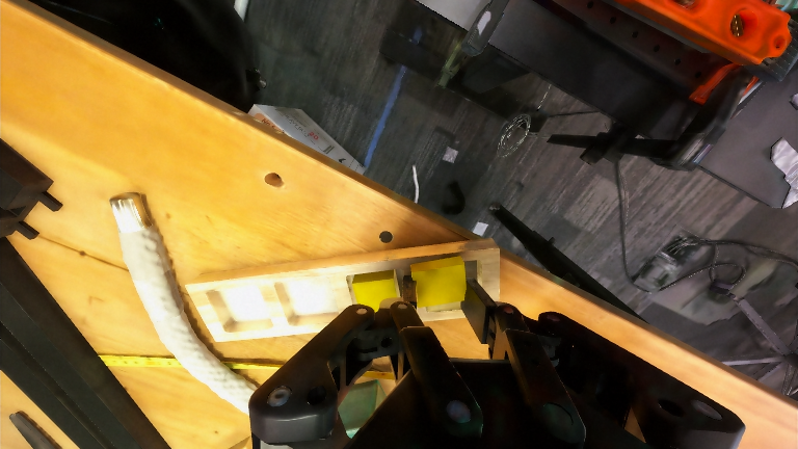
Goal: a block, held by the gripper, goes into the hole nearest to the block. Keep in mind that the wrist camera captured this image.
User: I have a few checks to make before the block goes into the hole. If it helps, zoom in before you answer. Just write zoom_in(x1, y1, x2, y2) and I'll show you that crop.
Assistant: zoom_in(340, 180, 490, 330)
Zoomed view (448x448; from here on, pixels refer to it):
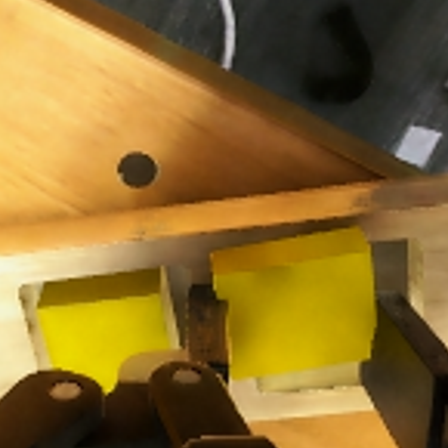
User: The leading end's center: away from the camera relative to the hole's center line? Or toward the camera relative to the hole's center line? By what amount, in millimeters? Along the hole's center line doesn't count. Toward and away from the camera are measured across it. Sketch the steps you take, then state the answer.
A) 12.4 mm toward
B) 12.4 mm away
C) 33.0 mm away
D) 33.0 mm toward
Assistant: Leading end at (291, 290), hole at (334, 319)
Gap along the axis ≈ 3.6 mm
Pushed straight in, it lands at (289, 281)
Its miss has a component of 46.6 px toward the camera
Scale that way ≈ 3.77 px/mm
Offset = 46.6 / 3.77 = 12.4 mm
Answer: A
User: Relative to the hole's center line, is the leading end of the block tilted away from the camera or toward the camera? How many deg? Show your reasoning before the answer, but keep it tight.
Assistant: Leading end at (291, 290)
10 mm back along its center line: (298, 317)
If it were straight, that would be at (297, 318)
The difference has a component of 0.8 px toward the camera
At about 4.09 px/mm, that's 0.8 / 4.09 = 0.2 mm
Its rear end leans asin(0.2 / 10) = 1° that way, so its leading end points away from the camera
Answer: 1 degree away
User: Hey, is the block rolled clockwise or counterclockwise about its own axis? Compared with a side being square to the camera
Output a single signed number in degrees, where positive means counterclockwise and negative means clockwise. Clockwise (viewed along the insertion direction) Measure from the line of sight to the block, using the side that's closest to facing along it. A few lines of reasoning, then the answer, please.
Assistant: Across its leading end, its midline runs from (218, 302) to (365, 278)
Square to the camera, that would run from (219, 308) to (364, 272)
So it's rolled about 5° clockwise
Answer: -5
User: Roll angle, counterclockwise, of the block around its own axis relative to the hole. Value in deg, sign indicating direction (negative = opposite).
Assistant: +3
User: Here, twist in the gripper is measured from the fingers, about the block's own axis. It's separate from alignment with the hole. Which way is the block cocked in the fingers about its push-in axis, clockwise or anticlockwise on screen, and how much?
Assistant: anticlockwise, 14°
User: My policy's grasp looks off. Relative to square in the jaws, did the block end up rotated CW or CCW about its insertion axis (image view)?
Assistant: CCW
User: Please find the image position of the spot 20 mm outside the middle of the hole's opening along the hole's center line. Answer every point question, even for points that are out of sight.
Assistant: (351, 378)
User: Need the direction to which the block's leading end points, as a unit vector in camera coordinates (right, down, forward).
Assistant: [0.00, -0.34, 0.94]
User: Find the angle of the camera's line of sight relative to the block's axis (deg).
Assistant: 33
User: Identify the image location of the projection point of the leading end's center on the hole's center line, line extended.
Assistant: (337, 329)
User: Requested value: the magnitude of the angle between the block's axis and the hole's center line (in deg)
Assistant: 2
